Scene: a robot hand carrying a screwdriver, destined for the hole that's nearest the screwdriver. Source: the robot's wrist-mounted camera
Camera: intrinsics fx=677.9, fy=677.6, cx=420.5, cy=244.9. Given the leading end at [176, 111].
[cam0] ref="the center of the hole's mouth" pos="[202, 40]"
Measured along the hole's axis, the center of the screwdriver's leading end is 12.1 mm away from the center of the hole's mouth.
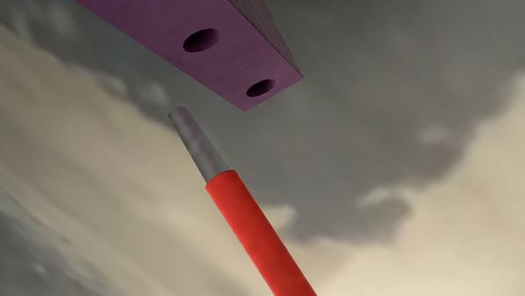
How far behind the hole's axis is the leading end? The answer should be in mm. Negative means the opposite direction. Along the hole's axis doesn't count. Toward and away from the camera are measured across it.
-3.9

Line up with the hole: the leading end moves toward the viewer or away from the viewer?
Away
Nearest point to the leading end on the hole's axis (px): [231, 98]
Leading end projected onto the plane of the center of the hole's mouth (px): [146, 51]
